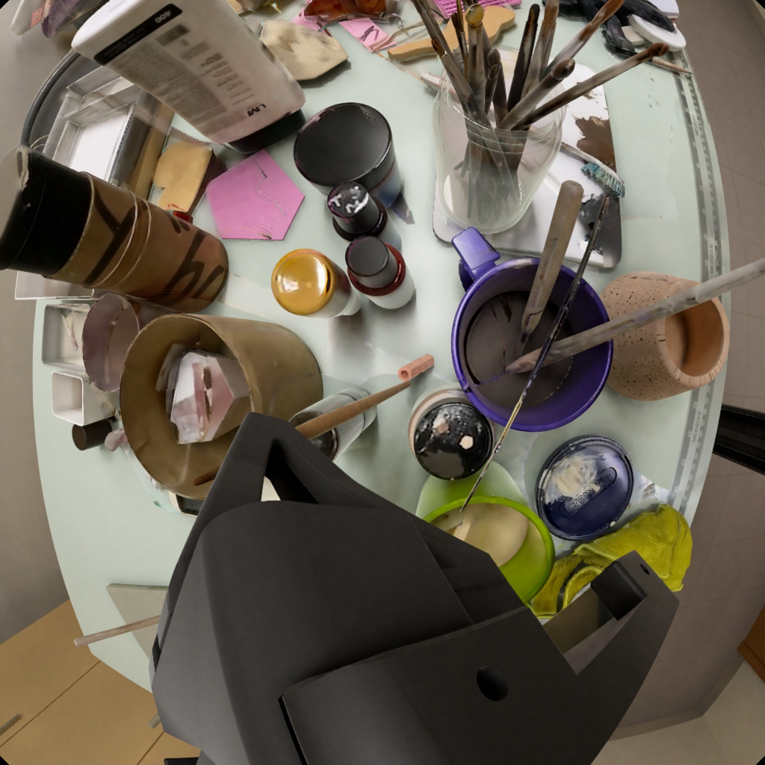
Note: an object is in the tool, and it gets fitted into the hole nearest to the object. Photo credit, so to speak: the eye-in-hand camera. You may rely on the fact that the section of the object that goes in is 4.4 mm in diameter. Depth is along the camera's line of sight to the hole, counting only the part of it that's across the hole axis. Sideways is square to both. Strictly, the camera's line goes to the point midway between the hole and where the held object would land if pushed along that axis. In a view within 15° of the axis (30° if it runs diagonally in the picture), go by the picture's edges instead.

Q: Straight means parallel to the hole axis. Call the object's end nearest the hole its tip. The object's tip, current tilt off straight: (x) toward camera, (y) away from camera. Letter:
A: y
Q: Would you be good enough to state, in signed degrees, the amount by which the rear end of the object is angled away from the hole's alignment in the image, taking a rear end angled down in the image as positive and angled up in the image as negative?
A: -3°
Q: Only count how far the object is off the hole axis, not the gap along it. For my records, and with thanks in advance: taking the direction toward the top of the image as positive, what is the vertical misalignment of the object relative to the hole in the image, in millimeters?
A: -6.4 mm
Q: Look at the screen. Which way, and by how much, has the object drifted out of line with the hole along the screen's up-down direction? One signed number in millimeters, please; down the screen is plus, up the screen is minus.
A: +6.4 mm
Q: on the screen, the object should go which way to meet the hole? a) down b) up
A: b
